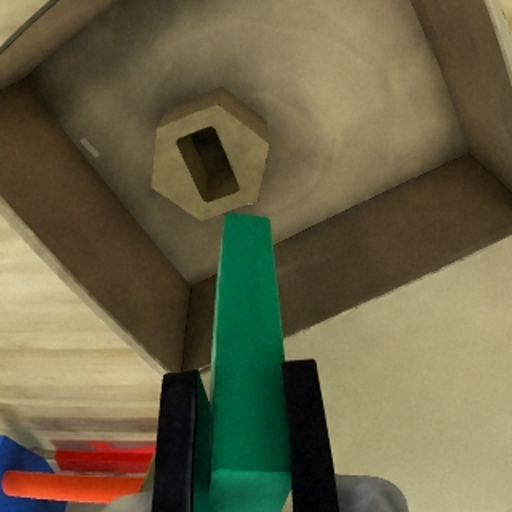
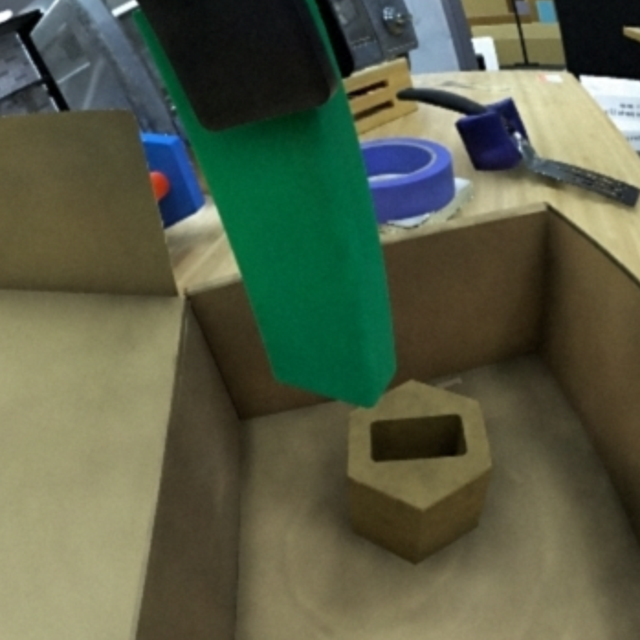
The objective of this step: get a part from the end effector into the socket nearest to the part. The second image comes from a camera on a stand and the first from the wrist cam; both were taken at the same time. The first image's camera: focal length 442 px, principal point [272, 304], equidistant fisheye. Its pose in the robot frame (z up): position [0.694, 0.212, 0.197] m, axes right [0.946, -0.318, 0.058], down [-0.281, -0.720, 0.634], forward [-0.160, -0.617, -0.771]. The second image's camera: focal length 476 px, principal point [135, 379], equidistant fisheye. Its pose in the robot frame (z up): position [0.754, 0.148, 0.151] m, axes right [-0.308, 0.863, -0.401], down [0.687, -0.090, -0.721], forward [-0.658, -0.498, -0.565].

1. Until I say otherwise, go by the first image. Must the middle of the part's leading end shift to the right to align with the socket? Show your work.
Leading end at [242, 251], socket at [208, 165]
Gap along the axis ≈ 33.5 mm
Pushed straight in, it lands at [242, 206]
Its miss has a component of 36.9 px to the right
Scale that way ≈ 2.54 px/mm
Offset = 36.9 / 2.54 = 14.5 mm
=> No
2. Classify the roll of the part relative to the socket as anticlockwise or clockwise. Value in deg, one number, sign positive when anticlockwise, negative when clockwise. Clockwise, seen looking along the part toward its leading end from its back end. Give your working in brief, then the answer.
Across its leading end, its midline runs from [220, 248] to [264, 253]
Matched to the socket, that would run from [221, 257] to [263, 244]
So it's rolled about 28° clockwise
=> -28
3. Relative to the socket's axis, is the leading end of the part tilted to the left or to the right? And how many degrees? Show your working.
Leading end at [242, 251]
50 mm back along its center line: [242, 359]
If it were straight, that would be at [243, 358]
The difference has a component of 1.0 px to the left
At about 3.96 px/mm, that's 1.0 / 3.96 = 0.3 mm
Its back end leans asin(0.3 / 50) = 0° that way
=> 0°
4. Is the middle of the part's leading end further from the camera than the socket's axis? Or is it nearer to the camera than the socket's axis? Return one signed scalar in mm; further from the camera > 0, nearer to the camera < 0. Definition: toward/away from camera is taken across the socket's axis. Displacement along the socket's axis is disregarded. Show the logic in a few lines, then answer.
The first image: leading end at [242, 251], socket at [208, 165]
The second image: leading end at [334, 374], socket at [417, 437]
Let g be the gap along the axis, d the offset away from the first image's camera, and s the offset to the right in the first image
s ≈ 14.5 mm
In the first image it looks 26.4 mm out along the axis: 0.37 g + 0.92 d - 0.11 s = 26.4
In the second image it looks 15.3 mm out along the axis: 0.64 g + 0.26 d - 0.72 s = 15.3
Solving: g = 33.3 mm, d = 17.0 mm
=> 17.0
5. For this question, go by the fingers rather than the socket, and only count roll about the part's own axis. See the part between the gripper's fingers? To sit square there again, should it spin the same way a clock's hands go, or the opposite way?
It should spin the opposite way to a clock's hands, by 15°.
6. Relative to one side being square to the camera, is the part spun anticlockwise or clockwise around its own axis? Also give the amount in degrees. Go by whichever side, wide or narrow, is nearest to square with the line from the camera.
Clockwise, 7°
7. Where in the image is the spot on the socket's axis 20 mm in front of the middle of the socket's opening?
[204, 186]
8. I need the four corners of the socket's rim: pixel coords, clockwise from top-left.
[174, 140], [213, 124], [241, 190], [204, 203]
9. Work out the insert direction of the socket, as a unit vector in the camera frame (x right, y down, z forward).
[-0.06, -0.63, 0.77]
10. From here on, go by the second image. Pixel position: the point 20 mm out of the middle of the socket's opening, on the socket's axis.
[417, 389]
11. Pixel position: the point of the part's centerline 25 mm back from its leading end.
[315, 288]
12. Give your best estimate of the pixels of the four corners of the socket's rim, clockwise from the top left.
[369, 421], [460, 413], [468, 455], [370, 462]
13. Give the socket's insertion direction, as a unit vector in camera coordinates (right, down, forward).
[0.40, 0.72, 0.56]
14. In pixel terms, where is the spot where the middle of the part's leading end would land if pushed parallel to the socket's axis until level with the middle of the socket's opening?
[347, 457]
